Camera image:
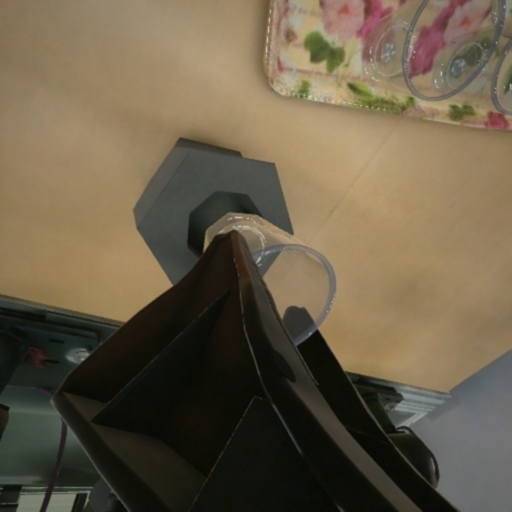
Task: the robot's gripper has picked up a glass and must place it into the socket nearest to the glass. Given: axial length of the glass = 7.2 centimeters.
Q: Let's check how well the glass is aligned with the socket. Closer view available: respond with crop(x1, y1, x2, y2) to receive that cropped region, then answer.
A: crop(160, 140, 360, 340)
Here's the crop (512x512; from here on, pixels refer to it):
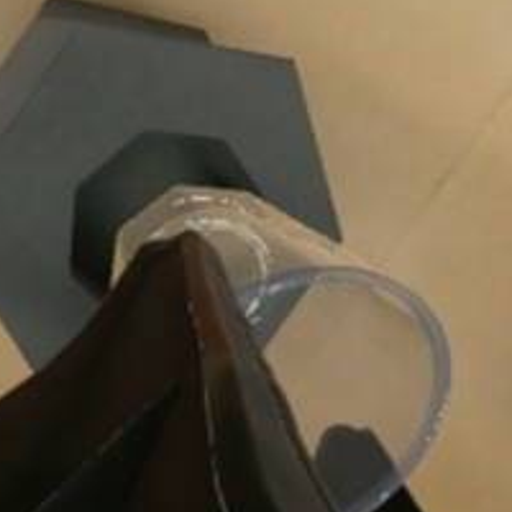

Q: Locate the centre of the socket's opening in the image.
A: (172, 234)

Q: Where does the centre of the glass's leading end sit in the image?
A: (196, 266)

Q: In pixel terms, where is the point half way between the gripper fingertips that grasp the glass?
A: (317, 350)

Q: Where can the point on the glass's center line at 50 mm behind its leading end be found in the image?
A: (259, 364)

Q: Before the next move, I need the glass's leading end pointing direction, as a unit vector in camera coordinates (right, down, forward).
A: [-0.33, -0.45, 0.83]

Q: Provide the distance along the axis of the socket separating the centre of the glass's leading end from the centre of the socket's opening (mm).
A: 7 mm

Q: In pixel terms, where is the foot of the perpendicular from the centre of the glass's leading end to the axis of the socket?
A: (181, 242)

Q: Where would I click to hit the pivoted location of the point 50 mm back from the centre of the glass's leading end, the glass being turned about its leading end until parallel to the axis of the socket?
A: (285, 343)

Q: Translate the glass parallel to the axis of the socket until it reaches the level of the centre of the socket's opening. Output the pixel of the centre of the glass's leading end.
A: (187, 258)

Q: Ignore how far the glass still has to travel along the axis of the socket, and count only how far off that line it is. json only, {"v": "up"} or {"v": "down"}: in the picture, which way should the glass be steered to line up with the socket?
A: {"v": "up"}

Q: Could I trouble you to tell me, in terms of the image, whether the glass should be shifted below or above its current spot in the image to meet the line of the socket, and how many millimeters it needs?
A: Above, 8 mm

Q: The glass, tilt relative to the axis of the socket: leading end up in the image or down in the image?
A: Up

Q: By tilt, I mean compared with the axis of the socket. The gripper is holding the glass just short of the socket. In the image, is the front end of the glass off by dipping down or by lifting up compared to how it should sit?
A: up

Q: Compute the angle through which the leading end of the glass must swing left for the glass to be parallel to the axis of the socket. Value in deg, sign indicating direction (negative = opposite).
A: 6.7

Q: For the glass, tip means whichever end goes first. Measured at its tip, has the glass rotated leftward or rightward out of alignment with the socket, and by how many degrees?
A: Rightward, 6.7°
